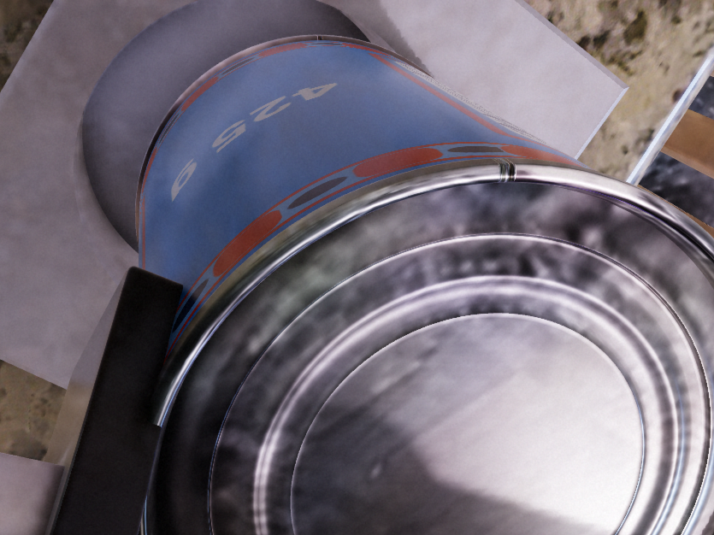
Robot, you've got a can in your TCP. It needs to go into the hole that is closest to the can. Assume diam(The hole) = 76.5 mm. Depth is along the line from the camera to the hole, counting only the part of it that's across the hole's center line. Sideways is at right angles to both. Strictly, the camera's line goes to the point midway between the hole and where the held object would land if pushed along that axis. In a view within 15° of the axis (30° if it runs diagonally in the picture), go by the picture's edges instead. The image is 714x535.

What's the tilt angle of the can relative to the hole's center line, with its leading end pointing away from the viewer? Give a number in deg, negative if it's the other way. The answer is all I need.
1
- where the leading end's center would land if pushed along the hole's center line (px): (315,211)
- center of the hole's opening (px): (265,182)
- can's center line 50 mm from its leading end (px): (368,301)
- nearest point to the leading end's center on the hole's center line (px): (268,187)
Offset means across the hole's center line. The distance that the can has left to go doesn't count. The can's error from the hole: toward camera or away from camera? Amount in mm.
Away from camera, 10.6 mm.
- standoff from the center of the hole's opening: 4.6 mm
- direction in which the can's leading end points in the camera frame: [-0.26, -0.38, 0.89]
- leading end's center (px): (319,217)
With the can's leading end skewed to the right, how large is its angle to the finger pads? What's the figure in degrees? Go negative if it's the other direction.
-2
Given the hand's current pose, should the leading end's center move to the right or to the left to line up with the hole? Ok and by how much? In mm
left, 6.7 mm
